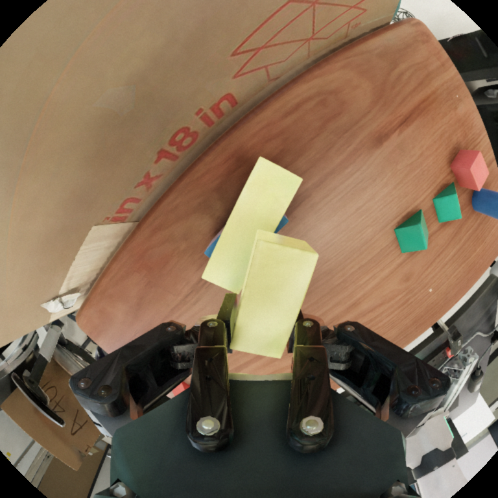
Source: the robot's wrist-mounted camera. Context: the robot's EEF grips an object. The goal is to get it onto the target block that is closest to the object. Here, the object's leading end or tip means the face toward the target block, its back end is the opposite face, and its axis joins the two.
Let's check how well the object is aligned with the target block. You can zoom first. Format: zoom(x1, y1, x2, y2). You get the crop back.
zoom(140, 120, 420, 400)
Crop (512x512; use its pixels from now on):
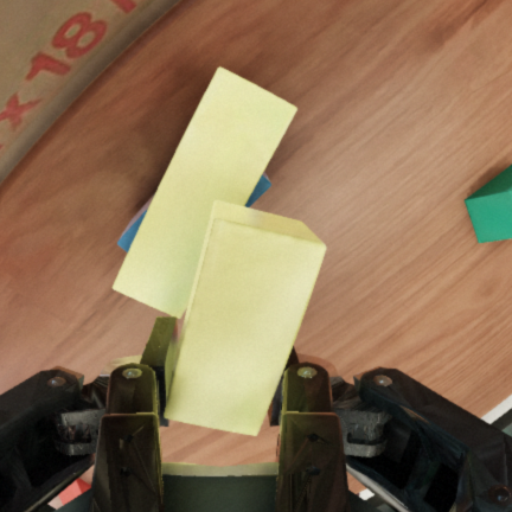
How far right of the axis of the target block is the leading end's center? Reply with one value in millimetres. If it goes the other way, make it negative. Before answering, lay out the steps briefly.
Leading end at (234, 299), target block at (197, 204)
Gap along the axis ≈ 20.1 mm
Pushed straight on, it lands at (232, 271)
Its miss has a component of 34.3 px right
Scale that way ≈ 2.83 px/mm
Offset = 34.3 / 2.83 = 12.1 mm
Answer: 12.1
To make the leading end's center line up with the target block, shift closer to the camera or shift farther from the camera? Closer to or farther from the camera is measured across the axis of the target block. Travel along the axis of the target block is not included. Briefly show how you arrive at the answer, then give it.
Leading end at (234, 299), target block at (197, 204)
Gap along the axis ≈ 20.1 mm
Pushed straight on, it lands at (232, 271)
Its miss has a component of 67.3 px farther from the camera
Scale that way ≈ 2.63 px/mm
Offset = 67.3 / 2.63 = 25.6 mm
Answer: Closer
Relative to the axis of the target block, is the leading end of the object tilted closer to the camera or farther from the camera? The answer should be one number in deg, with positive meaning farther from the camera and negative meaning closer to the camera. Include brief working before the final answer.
Leading end at (234, 299)
20 mm back along its center line: (237, 327)
If it were straight, that would be at (237, 335)
The difference has a component of 8.0 px closer to the camera
At about 2.95 px/mm, that's 8.0 / 2.95 = 2.7 mm
Its back end leans asin(2.7 / 20) = 8° that way, so its leading end points farther from the camera
Answer: 8
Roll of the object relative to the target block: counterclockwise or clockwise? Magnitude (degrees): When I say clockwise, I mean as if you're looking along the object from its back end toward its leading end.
Counterclockwise, 13°
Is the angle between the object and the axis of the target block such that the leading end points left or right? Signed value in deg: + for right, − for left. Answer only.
0
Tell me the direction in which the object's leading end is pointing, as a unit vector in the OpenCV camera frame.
[0.04, -0.23, 0.97]
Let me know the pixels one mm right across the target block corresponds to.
2.9
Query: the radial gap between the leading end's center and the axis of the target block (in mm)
28.3 mm
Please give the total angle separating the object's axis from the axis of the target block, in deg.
8°
